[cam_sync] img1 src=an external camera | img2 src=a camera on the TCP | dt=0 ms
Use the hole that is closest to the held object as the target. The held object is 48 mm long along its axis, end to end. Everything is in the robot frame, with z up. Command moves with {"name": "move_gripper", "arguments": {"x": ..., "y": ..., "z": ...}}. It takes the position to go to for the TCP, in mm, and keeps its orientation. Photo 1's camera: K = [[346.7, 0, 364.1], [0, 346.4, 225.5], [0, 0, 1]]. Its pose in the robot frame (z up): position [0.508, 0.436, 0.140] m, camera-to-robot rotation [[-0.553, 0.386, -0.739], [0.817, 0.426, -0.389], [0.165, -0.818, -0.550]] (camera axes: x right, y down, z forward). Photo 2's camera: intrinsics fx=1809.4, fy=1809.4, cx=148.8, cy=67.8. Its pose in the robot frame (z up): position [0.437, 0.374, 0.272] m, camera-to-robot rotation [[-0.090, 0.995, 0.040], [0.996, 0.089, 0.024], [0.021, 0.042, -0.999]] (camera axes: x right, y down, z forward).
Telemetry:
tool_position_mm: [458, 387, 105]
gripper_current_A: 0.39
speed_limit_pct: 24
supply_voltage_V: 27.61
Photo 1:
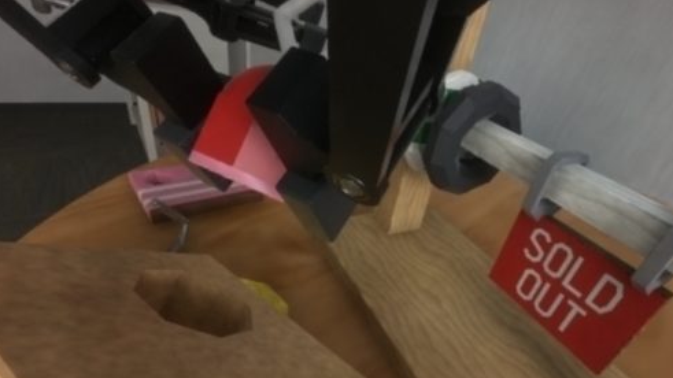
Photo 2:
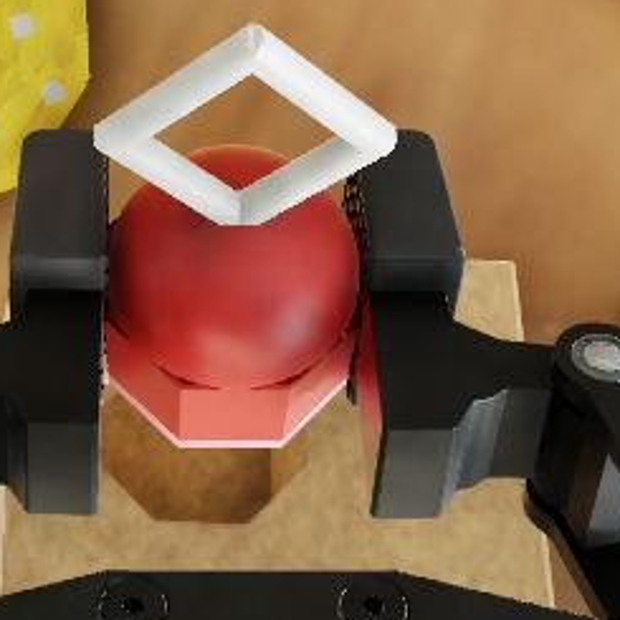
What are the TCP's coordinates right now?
[458, 387, 105]
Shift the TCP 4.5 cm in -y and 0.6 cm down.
{"name": "move_gripper", "arguments": {"x": 458, "y": 342, "z": 99}}
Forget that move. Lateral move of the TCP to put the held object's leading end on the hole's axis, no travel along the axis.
{"name": "move_gripper", "arguments": {"x": 456, "y": 388, "z": 104}}
